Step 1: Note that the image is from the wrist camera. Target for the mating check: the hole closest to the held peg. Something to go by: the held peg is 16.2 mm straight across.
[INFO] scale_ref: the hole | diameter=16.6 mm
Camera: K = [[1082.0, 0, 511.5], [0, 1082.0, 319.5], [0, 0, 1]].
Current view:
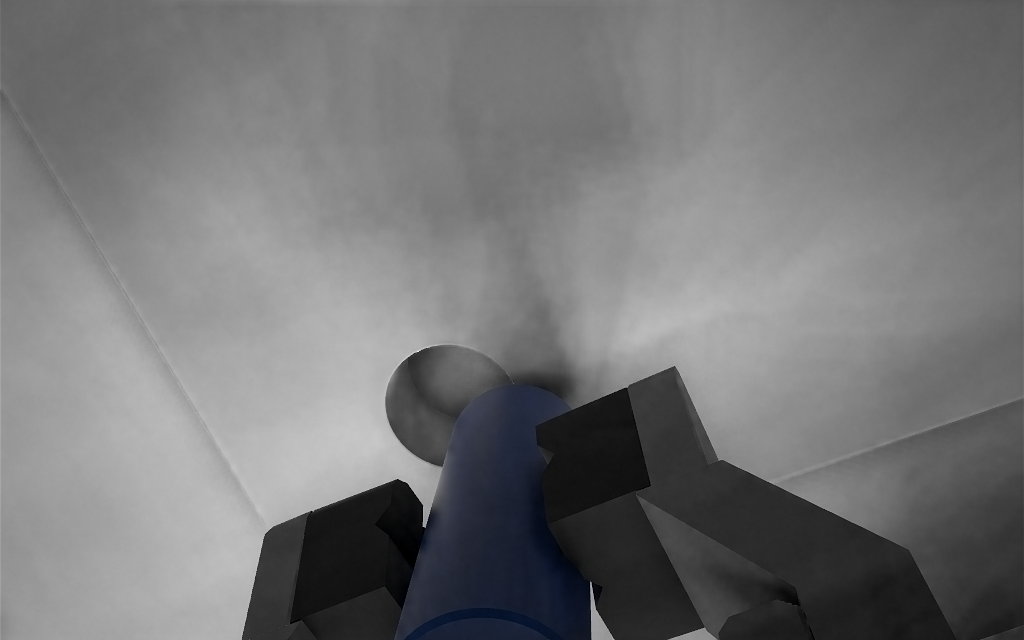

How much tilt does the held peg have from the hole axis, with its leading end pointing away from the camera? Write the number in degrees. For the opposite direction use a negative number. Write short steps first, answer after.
Leading end at (518, 446)
30 mm back along its center line: (502, 576)
If it were straight, that would be at (484, 596)
The difference has a component of 23.0 px towards the camera
At about 8.94 px/mm, that's 23.0 / 8.94 = 2.6 mm
Its back end leans asin(2.6 / 30) = 5° that way, so its leading end points away from the camera
Final answer: 5

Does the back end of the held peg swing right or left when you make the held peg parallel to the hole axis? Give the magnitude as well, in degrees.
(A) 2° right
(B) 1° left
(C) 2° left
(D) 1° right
C

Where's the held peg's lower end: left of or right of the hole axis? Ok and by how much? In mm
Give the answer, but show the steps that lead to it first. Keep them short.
Leading end at (518, 446), hole at (452, 408)
Gap along the axis ≈ 5.5 mm
Pushed straight in, it lands at (523, 426)
Its miss has a component of 73.6 px right
Scale that way ≈ 8.04 px/mm
Offset = 73.6 / 8.04 = 9.2 mm
Final answer: right, 9.2 mm
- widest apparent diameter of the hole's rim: 135 px
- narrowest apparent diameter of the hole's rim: 120 px
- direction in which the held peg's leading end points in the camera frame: [0.06, -0.29, 0.95]
